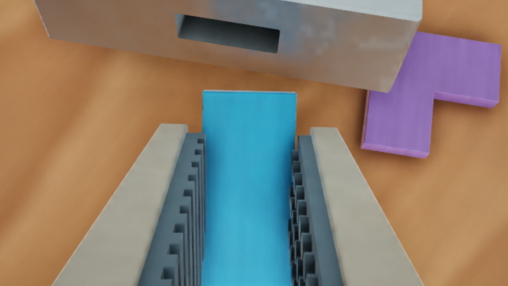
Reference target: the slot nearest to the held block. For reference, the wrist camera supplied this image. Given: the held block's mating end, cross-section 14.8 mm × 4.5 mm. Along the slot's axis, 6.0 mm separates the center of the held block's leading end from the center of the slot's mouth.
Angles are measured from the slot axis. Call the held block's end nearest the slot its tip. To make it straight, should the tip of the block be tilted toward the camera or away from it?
The tip should be tilted 36° away from the camera.

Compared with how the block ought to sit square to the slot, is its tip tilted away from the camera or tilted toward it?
Toward it

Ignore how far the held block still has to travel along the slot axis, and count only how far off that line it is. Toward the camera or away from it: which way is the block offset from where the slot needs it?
Away

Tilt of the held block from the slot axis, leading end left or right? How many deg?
11° left

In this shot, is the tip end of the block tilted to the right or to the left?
It's tilted to the left.
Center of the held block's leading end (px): (249, 91)
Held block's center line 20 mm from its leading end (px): (247, 213)
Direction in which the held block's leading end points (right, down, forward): [0.02, -0.99, -0.12]
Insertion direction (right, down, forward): [0.15, -0.85, 0.50]
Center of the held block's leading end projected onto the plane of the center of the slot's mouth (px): (255, 61)
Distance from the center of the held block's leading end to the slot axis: 7.7 mm
